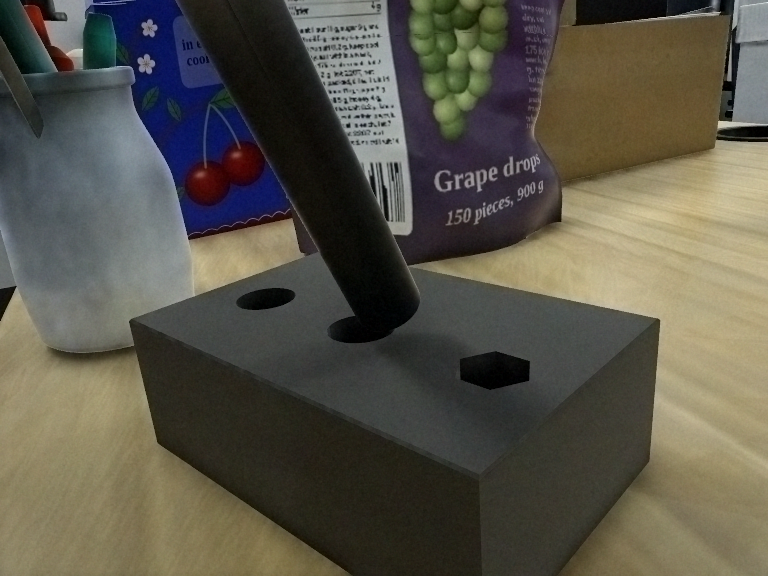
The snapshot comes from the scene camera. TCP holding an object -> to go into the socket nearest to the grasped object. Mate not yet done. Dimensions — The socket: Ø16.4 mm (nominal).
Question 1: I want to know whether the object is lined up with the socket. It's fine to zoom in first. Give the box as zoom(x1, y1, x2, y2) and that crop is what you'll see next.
zoom(190, 110, 530, 450)
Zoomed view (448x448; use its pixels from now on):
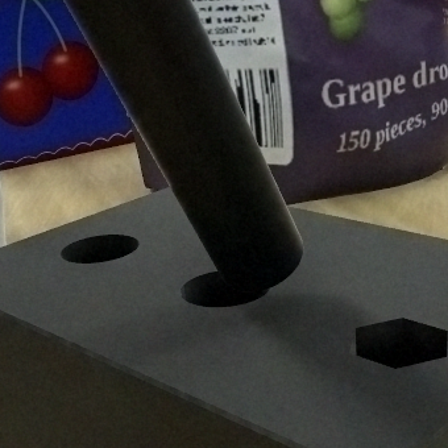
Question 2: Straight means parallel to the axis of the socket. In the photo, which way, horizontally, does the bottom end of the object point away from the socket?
Right
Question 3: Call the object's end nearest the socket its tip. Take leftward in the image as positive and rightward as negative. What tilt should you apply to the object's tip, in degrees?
17.5°
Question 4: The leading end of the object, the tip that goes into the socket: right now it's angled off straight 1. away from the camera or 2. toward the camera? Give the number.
1
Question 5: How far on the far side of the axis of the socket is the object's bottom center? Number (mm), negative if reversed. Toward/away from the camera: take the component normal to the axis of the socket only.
-7.2
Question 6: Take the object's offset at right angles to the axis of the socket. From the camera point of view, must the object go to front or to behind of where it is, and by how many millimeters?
To behind, 7.2 mm
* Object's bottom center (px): (262, 260)
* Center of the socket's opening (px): (225, 287)
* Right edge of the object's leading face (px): (304, 246)
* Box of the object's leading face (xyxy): [221, 229, 305, 294]
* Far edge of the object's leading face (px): (255, 233)
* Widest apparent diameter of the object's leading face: 89 px
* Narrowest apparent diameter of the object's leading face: 58 px
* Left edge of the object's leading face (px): (221, 274)
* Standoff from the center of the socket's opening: 7.4 mm
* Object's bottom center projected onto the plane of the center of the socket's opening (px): (266, 300)
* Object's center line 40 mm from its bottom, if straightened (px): (243, 17)
